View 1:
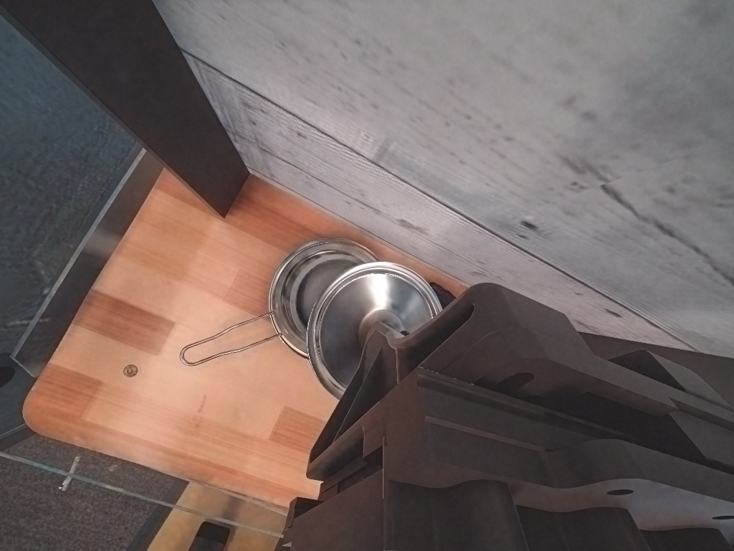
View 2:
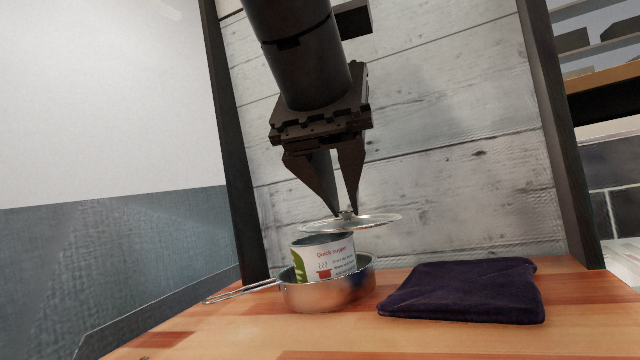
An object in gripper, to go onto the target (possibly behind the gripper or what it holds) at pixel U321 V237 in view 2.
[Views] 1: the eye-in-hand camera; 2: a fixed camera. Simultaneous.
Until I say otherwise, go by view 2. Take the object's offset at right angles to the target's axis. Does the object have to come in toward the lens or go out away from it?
out

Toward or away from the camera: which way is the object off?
Toward the camera

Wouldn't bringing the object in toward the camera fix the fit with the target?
No

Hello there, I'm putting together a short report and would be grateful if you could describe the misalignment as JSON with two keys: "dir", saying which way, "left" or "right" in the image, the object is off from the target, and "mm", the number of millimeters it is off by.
{"dir": "right", "mm": 26}

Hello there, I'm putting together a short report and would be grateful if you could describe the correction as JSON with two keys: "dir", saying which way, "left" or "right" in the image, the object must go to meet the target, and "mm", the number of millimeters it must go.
{"dir": "left", "mm": 26}

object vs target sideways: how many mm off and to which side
26 mm, right

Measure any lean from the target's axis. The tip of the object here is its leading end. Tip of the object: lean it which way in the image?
Right
